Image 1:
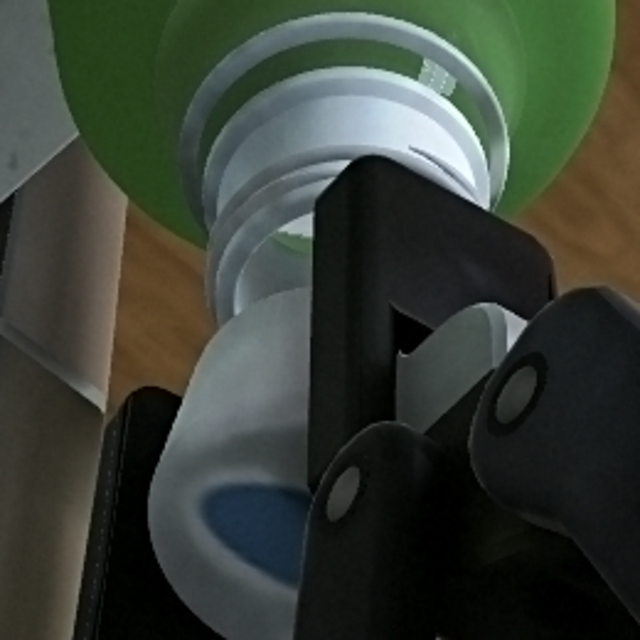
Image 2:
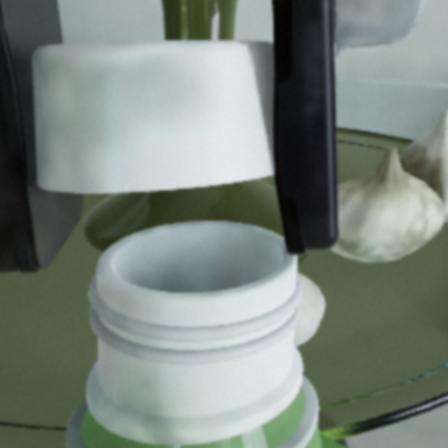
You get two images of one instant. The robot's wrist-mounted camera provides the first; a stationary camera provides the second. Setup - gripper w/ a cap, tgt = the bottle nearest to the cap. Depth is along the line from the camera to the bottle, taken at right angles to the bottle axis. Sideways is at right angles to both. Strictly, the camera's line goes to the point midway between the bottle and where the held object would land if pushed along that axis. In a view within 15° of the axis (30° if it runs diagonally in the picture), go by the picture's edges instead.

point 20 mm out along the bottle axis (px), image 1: (362, 447)
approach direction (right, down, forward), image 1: [-0.03, -0.57, 0.82]
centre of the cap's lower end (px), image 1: (353, 426)
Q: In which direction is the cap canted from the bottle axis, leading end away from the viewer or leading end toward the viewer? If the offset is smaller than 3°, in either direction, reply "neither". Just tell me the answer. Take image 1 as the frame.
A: away
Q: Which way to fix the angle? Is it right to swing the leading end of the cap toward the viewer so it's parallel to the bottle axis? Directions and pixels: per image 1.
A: yes
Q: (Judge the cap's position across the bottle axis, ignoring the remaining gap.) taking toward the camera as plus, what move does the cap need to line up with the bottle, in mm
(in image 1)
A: +4 mm
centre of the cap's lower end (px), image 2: (169, 174)
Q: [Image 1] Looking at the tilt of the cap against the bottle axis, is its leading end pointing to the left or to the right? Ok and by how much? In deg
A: right, 12°
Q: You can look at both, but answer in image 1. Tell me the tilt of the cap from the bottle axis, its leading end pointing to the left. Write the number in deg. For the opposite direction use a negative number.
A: -12
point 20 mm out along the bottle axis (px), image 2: (201, 114)
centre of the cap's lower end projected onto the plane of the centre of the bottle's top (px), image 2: (170, 261)
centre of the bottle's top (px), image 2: (201, 254)
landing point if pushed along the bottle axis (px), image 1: (348, 342)
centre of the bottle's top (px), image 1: (354, 306)
